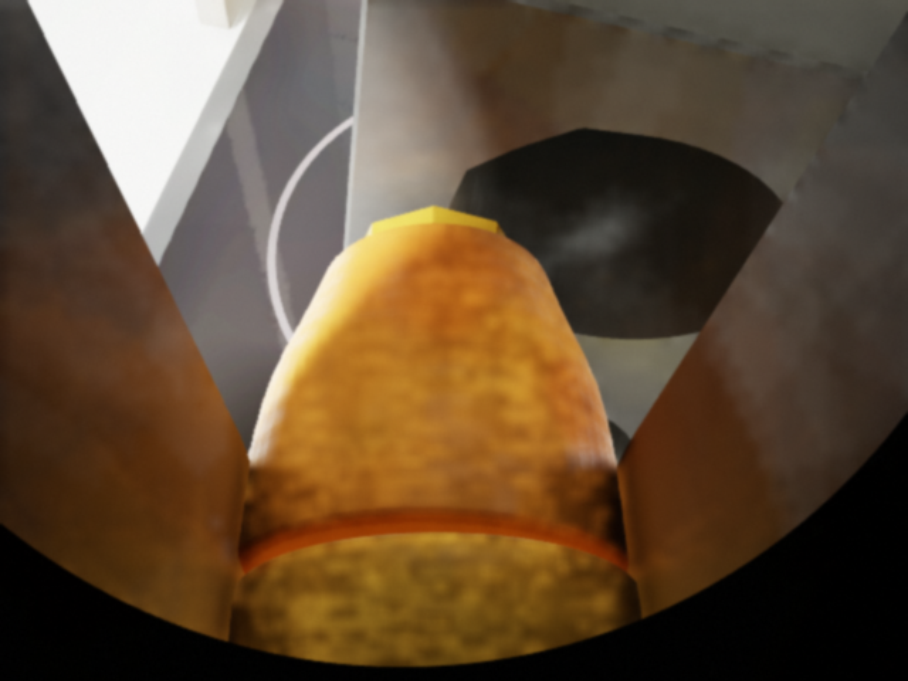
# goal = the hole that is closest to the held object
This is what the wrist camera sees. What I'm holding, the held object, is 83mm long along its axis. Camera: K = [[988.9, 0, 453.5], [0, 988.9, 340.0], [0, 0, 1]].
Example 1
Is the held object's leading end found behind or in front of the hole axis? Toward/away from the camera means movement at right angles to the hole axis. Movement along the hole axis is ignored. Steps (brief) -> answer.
Leading end at (436,258), hole at (613,249)
Gap along the axis ≈ 2.7 mm
Pushed straight in, it lands at (440,238)
Its miss has a component of 15.0 px away from the viewer
Scale that way ≈ 5.15 px/mm
Offset = 15.0 / 5.15 = 2.9 mm
Final answer: behind
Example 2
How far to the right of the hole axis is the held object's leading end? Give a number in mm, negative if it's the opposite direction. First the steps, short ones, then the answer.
Leading end at (436,258), hole at (613,249)
Gap along the axis ≈ 2.7 mm
Pushed straight in, it lands at (440,238)
Its miss has a component of 172.7 px to the left
Scale that way ≈ 8.88 px/mm
Offset = 172.7 / 8.88 = 19.4 mm
Final answer: -19.4
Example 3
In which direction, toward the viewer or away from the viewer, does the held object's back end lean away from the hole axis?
toward
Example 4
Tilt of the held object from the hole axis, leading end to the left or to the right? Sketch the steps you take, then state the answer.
Leading end at (436,258)
30 mm back along its center line: (430,506)
If it were straight, that would be at (384,507)
The difference has a component of 46.1 px to the right
At about 10.19 px/mm, that's 46.1 / 10.19 = 4.5 mm
Its back end leans asin(4.5 / 30) = 9° that way, so its leading end points to the left
Final answer: left
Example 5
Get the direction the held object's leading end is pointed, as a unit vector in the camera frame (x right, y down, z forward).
[0.01, -0.85, 0.53]
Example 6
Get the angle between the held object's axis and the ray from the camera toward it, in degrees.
53
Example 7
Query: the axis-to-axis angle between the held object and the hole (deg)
9
